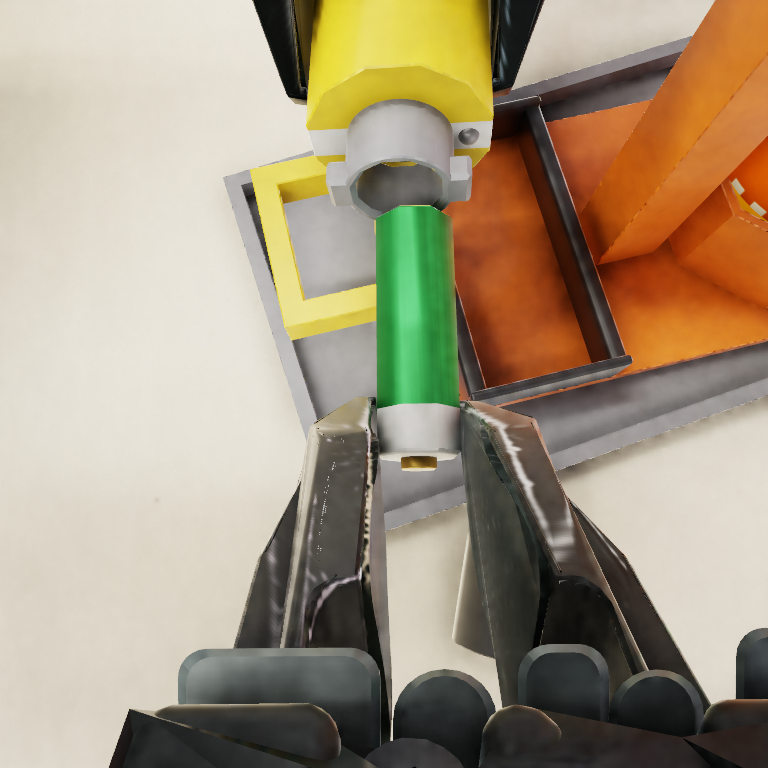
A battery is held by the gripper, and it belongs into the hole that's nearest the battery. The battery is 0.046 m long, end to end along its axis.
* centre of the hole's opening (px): (399, 193)
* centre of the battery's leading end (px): (413, 222)
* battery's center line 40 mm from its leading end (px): (418, 434)
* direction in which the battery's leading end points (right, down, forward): [-0.01, -0.97, 0.23]
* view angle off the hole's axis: 54.4°
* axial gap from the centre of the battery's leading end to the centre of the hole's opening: 3.0 mm
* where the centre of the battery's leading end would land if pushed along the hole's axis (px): (413, 208)
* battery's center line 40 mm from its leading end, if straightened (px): (412, 430)
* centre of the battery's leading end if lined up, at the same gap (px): (398, 207)

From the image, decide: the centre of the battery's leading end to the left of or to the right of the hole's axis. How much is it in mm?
right, 2.6 mm

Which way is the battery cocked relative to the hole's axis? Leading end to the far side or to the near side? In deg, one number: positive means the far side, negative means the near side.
-4.9

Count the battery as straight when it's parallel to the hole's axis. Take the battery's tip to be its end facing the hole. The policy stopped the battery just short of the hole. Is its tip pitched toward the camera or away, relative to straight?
Its tip is pitched toward the camera.

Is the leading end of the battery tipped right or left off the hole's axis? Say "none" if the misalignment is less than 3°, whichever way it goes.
none

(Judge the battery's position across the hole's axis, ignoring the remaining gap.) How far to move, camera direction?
4.7 mm toward the camera.

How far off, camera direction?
4.7 mm too far from the camera.
